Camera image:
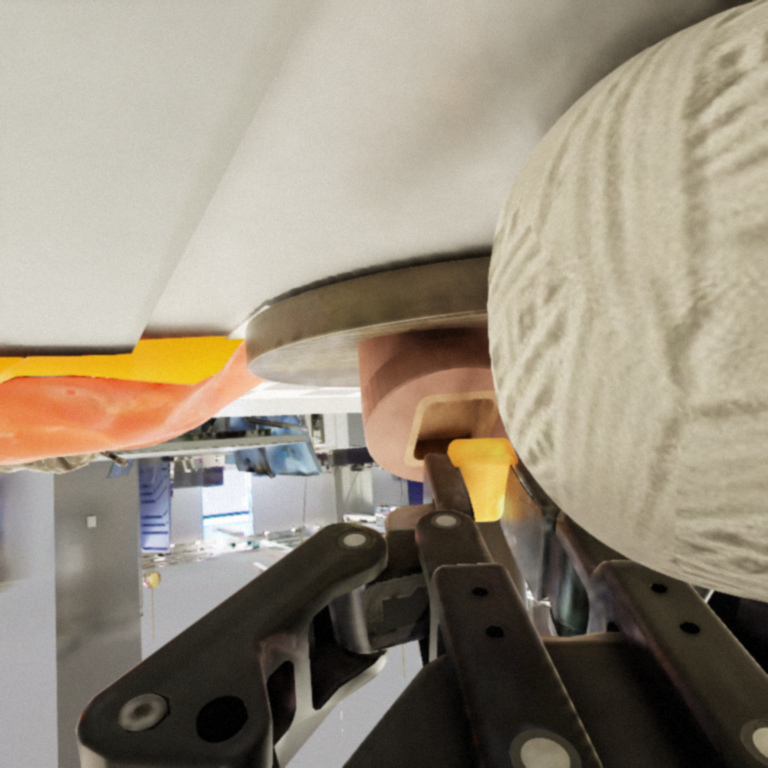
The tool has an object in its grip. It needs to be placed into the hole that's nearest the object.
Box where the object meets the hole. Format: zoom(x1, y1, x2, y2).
zoom(370, 370, 530, 530)
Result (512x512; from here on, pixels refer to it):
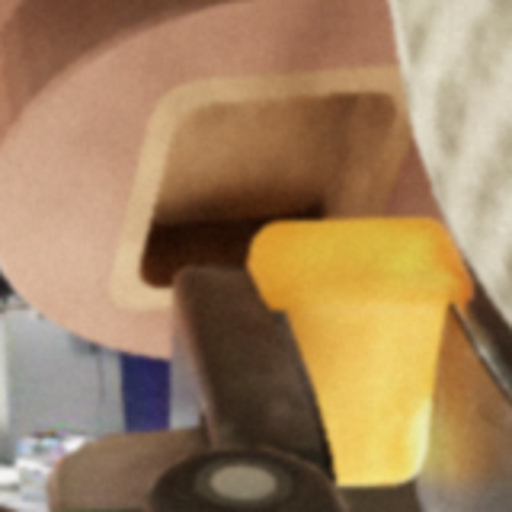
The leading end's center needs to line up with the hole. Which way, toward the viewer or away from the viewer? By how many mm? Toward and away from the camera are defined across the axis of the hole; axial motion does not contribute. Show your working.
Leading end at (329, 310), hole at (263, 194)
Gap along the axis ≈ 8.0 mm
Pushed straight in, it lands at (309, 237)
Its miss has a component of 53.8 px away from the viewer
Scale that way ≈ 7.29 px/mm
Offset = 53.8 / 7.29 = 7.4 mm
So: toward, 7.4 mm
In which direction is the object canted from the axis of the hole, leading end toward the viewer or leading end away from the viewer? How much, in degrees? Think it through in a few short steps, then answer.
If it were straight, the object would be seen about 54° from end-on
It's seen about 38° from end-on
Its back end leans 54 - 38 = 16° toward the viewer, so its leading end points away from the viewer
So: away, 16°
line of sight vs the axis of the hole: 51°
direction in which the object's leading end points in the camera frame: [-0.04, -0.48, 0.88]
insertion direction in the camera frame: [-0.12, -0.70, 0.71]
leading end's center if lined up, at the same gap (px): (283, 267)
